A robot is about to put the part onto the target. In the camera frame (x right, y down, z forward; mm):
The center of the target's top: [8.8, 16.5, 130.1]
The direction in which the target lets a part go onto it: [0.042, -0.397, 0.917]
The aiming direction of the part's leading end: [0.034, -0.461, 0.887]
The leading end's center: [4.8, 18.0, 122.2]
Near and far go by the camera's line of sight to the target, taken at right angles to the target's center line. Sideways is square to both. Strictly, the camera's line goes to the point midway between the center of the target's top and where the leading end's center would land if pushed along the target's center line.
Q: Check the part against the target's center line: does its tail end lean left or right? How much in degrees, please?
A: 0°

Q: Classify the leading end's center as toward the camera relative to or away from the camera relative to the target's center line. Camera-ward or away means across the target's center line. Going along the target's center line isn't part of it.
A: Toward

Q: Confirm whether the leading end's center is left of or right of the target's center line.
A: Left

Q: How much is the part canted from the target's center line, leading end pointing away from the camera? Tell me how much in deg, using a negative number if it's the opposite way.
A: -4
